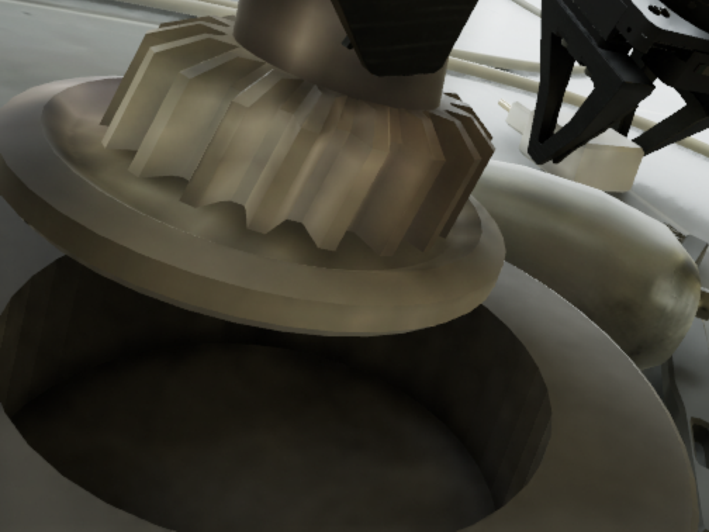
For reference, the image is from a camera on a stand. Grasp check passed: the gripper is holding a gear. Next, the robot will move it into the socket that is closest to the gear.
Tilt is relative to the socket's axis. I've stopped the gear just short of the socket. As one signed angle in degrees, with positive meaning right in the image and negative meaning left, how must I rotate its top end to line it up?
-3.2°

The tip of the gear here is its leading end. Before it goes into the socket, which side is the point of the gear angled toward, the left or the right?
It's angled toward the left.

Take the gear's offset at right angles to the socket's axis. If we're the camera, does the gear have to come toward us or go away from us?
toward us

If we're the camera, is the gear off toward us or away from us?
away from us

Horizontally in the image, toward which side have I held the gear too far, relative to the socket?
The left.
